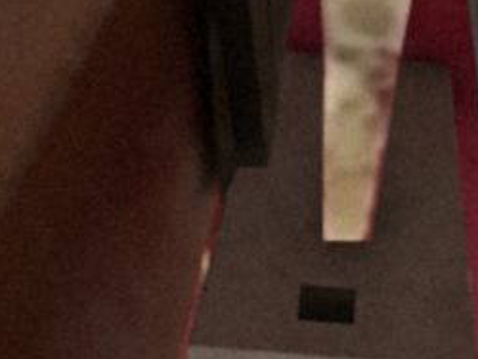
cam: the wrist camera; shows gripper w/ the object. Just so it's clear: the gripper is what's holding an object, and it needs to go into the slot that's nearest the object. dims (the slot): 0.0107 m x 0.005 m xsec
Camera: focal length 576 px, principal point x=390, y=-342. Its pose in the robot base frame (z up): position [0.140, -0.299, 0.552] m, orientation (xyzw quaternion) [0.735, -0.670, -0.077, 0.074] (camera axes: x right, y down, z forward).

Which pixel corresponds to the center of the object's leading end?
x=347, y=227
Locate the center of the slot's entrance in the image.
x=327, y=304
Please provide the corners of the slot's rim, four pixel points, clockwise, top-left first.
x=300, y=284, x=357, y=288, x=355, y=324, x=295, y=319
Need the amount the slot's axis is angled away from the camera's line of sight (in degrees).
29°
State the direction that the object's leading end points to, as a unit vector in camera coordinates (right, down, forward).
[-0.06, 0.94, 0.35]
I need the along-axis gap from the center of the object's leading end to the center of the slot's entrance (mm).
14.4 mm
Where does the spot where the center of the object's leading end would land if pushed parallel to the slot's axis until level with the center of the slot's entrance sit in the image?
x=342, y=285
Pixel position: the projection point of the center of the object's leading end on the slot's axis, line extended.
x=332, y=244
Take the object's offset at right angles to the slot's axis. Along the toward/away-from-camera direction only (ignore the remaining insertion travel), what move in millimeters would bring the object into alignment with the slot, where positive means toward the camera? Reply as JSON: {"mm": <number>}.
{"mm": 2.8}
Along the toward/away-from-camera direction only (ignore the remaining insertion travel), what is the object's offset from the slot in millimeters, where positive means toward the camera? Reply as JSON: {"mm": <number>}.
{"mm": -2.8}
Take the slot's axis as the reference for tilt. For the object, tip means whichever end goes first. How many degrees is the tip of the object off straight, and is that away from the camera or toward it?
8°, away from the camera
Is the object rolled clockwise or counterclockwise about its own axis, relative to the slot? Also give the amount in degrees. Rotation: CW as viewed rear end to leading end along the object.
Counterclockwise, 2°
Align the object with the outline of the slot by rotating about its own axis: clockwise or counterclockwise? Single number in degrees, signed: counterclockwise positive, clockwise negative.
-2
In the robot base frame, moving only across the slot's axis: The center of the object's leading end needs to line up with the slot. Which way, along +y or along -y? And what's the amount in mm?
+y, 2.5 mm
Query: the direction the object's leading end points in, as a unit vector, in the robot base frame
[-0.99, -0.02, -0.14]
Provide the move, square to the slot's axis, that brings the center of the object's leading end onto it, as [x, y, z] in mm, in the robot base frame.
[0.0, 2.5, 2.8]
